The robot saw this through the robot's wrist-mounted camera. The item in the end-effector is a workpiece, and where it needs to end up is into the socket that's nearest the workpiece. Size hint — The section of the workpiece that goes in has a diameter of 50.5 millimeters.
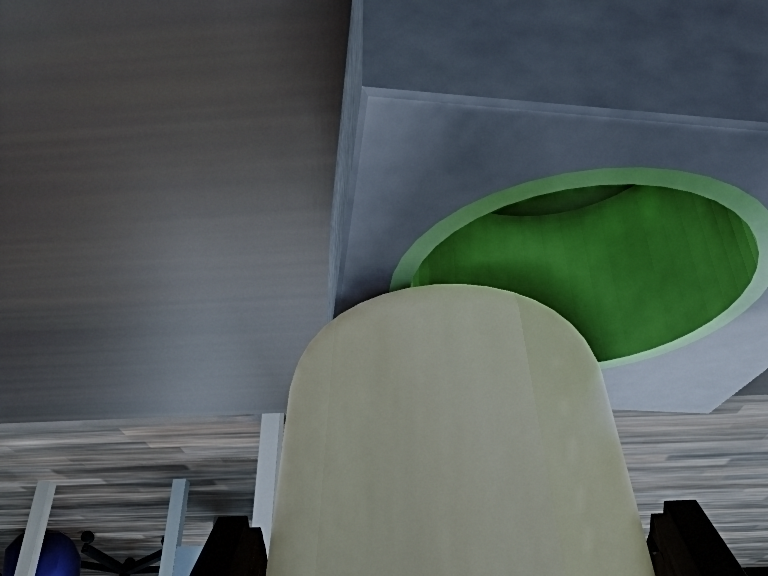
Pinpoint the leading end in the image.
(443, 385)

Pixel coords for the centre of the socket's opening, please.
(576, 293)

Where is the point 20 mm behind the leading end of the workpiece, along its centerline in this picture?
(450, 493)

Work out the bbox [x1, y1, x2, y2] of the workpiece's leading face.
[295, 278, 594, 465]

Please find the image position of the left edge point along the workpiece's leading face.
(300, 401)

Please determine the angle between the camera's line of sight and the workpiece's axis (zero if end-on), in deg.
52 degrees

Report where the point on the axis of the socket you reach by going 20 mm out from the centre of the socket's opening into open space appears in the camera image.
(597, 415)

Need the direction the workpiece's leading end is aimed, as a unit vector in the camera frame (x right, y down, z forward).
[0.01, -0.70, 0.72]

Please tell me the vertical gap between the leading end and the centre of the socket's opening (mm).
7.9 mm

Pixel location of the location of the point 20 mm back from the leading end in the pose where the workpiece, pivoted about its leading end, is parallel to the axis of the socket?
(450, 506)

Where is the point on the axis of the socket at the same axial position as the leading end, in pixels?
(584, 338)

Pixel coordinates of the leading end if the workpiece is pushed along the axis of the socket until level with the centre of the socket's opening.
(441, 343)

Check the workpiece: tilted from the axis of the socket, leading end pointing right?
no

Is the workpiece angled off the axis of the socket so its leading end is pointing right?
no

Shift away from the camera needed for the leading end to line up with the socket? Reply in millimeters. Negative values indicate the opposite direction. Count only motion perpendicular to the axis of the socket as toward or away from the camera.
-12.3

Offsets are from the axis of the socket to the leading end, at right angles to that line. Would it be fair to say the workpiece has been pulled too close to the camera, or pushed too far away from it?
pushed

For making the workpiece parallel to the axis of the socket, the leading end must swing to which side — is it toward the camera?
yes
